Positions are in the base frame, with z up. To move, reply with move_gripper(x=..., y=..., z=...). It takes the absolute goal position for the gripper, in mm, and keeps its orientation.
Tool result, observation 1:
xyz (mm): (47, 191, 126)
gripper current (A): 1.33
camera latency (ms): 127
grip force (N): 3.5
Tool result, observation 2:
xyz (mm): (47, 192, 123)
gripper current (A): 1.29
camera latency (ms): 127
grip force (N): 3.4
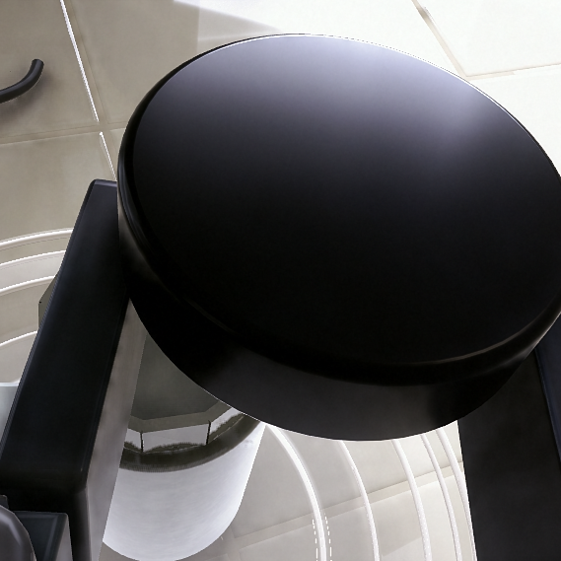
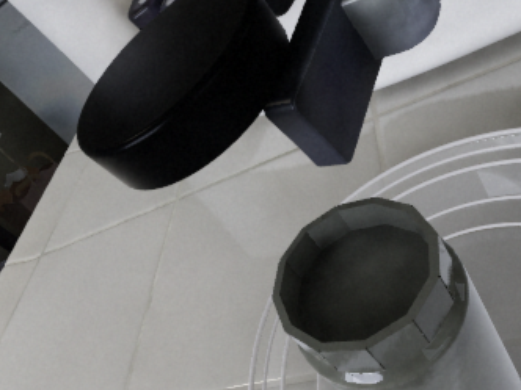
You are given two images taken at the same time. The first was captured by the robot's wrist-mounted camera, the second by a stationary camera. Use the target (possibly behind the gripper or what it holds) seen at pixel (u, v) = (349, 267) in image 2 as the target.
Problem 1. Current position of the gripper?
(47, 192, 123)
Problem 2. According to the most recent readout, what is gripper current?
1.29 A
